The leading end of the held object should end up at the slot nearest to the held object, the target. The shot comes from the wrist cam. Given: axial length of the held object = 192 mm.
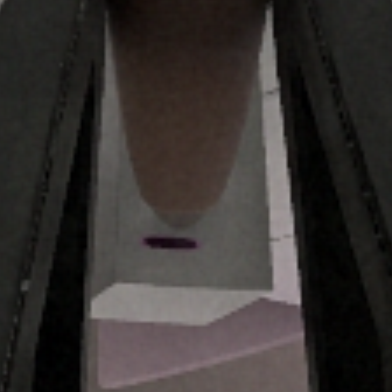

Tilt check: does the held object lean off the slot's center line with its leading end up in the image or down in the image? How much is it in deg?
up, 5°
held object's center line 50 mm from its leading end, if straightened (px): [255, 166]
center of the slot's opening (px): [170, 243]
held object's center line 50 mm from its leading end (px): [181, 184]

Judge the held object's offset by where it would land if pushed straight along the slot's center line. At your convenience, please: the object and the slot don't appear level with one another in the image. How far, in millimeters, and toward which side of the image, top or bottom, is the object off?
Toward the top, 3 mm

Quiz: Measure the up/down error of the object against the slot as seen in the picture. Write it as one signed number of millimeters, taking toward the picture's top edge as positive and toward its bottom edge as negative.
+3 mm
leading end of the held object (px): [180, 228]
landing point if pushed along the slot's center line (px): [173, 233]

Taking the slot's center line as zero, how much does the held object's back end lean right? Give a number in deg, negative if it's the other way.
-17

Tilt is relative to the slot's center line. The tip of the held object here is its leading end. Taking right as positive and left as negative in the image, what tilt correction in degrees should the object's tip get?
-17°
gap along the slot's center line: 5 mm
